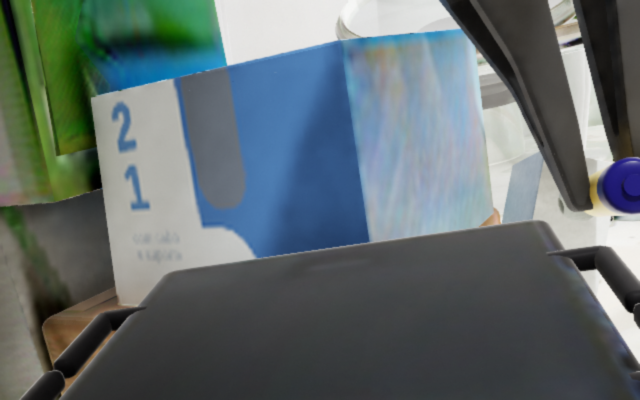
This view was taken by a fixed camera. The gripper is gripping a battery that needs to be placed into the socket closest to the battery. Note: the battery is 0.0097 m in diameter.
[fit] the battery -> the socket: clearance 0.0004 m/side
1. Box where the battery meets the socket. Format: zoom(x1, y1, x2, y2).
zoom(450, 110, 640, 300)
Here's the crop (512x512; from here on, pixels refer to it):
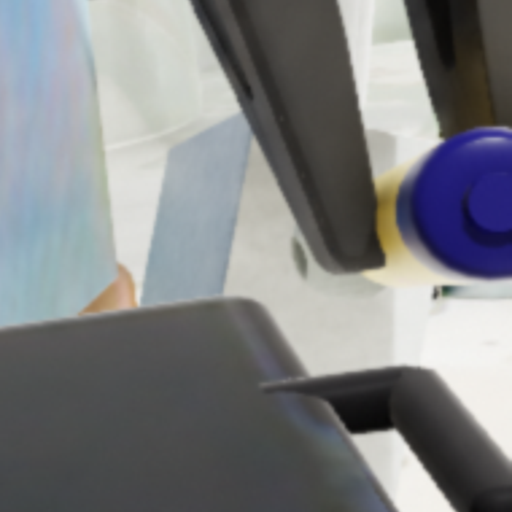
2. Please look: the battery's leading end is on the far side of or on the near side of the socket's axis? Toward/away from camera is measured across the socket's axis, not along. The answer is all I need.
Near side
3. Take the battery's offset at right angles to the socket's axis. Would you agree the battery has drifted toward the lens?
Yes
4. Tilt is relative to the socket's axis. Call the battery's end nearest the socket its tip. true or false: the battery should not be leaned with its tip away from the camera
true
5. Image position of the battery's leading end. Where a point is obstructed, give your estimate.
[401, 230]
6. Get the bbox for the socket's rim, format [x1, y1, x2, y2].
[291, 192, 402, 301]
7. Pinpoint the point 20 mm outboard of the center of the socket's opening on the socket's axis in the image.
[437, 225]
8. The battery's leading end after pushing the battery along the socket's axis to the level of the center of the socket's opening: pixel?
[315, 251]
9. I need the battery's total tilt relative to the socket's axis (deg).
15
